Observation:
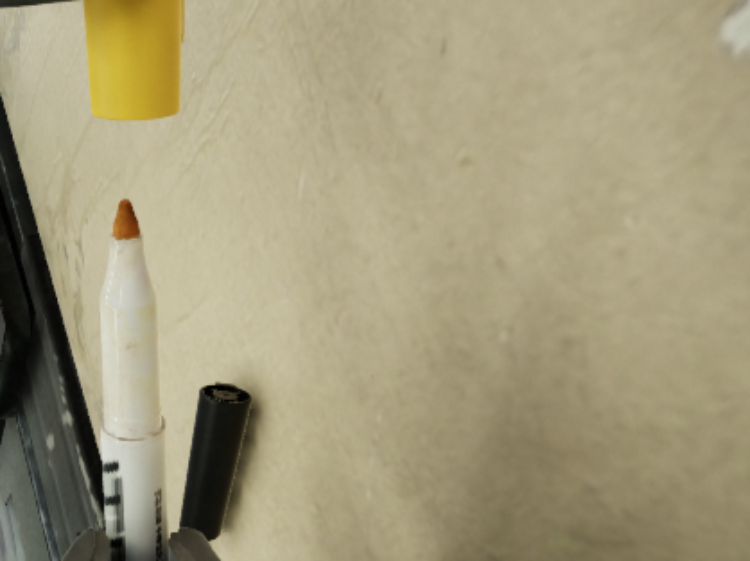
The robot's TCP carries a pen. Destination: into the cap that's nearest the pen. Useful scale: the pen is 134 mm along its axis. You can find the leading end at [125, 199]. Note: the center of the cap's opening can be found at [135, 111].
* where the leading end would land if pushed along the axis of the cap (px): [121, 113]
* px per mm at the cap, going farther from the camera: 1.6

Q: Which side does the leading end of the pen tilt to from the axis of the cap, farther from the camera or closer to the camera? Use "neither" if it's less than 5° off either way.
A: neither

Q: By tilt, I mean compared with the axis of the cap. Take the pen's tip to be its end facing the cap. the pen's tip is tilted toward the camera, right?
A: yes
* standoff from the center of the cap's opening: 10.3 mm
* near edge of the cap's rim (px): [136, 119]
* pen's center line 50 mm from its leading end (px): [136, 508]
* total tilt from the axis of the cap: 4°
